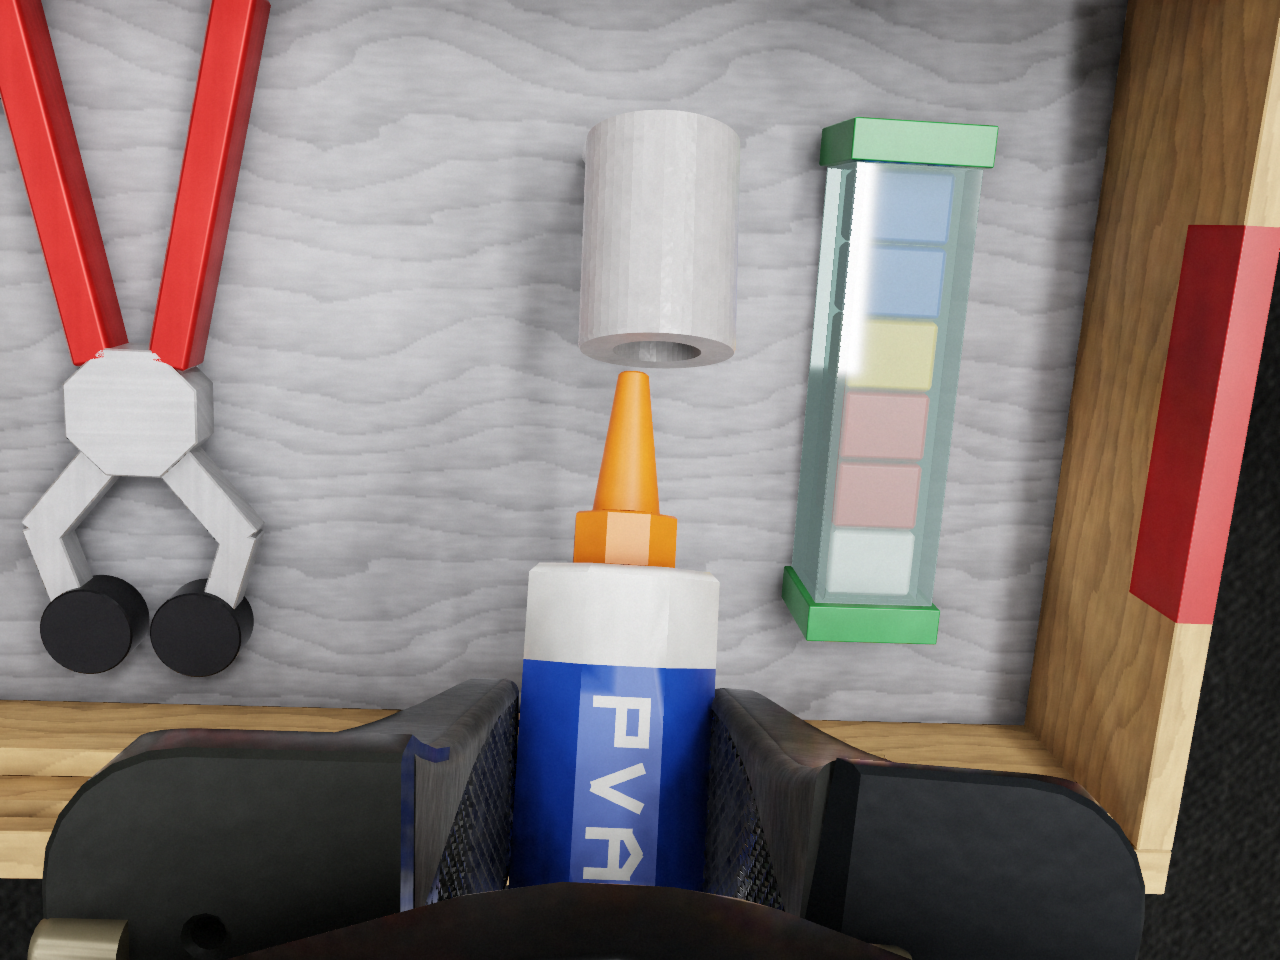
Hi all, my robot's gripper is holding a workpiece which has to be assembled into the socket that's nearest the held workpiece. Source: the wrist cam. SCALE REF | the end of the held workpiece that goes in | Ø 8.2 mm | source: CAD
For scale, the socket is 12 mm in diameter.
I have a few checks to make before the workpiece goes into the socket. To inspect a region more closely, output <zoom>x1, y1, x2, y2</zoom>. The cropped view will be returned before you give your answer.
<zoom>510, 330, 800, 620</zoom>
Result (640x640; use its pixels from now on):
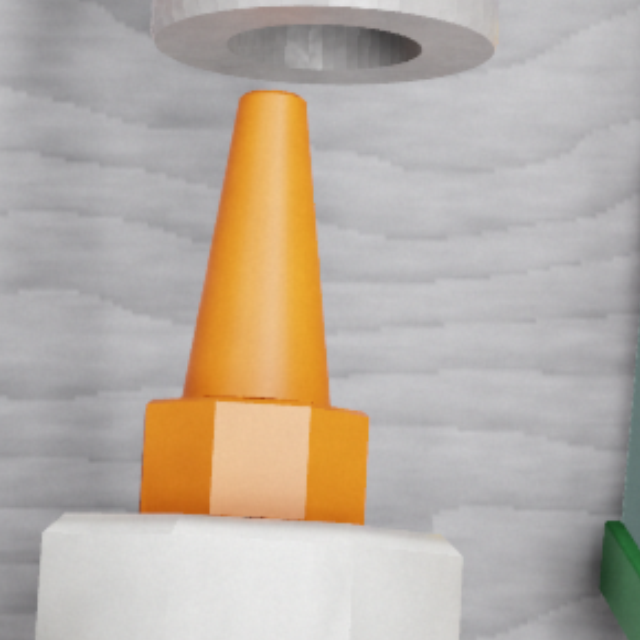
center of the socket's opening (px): (324,47)
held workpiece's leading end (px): (272,96)
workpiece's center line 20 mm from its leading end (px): (254,426)
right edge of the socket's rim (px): (422,51)
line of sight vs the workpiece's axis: 77 degrees
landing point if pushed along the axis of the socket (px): (274,40)

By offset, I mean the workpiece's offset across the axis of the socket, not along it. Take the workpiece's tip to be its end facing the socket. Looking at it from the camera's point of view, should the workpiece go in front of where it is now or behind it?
behind

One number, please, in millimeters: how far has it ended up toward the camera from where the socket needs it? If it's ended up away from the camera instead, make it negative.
+2 mm

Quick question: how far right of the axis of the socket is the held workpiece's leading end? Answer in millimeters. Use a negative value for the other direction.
-3
